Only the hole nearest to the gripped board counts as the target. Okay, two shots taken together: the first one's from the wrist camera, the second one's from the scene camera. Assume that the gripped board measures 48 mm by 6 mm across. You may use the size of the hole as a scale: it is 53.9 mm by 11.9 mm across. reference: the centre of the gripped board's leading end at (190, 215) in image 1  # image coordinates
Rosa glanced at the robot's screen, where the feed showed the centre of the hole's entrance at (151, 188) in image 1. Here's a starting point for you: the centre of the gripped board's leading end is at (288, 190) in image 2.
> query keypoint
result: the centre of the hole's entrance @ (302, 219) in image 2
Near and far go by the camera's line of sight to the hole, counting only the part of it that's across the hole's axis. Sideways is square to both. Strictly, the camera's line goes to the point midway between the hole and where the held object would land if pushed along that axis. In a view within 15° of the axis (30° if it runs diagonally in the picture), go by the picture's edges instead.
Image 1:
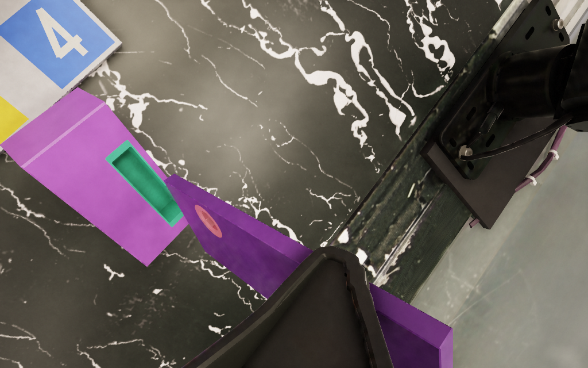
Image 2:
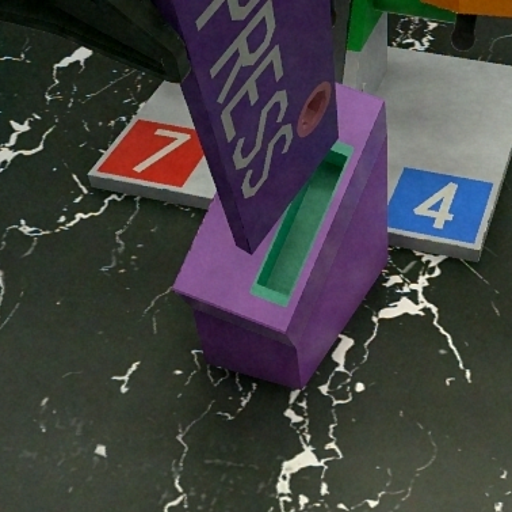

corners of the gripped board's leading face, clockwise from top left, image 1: (163, 180), (174, 173), (214, 244), (205, 251)
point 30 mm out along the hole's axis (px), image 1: (184, 210)
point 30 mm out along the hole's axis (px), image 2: (291, 188)
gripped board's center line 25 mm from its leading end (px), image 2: (280, 148)
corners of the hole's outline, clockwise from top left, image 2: (316, 144), (348, 156), (288, 296), (256, 283)
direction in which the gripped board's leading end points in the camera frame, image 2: [-0.05, 0.33, 0.94]
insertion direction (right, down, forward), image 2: [0.00, 0.19, 0.98]
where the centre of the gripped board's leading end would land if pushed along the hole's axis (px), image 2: (302, 224)
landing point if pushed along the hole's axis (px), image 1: (154, 189)

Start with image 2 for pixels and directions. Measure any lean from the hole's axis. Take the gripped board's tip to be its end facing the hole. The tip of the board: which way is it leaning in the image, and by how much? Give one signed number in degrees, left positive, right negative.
5°

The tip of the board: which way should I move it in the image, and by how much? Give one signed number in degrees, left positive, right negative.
-5°

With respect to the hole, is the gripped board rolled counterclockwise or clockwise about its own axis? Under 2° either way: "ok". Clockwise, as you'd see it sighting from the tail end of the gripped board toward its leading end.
clockwise

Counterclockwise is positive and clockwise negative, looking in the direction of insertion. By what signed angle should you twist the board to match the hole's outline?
+10°

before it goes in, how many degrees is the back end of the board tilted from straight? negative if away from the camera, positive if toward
-6°

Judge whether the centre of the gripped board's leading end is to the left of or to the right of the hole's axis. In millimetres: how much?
left, 1 mm

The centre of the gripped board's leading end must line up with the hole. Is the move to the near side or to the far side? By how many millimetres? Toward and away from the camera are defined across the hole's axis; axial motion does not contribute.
far side, 2 mm

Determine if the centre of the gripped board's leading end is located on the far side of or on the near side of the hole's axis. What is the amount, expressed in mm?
near side, 2 mm
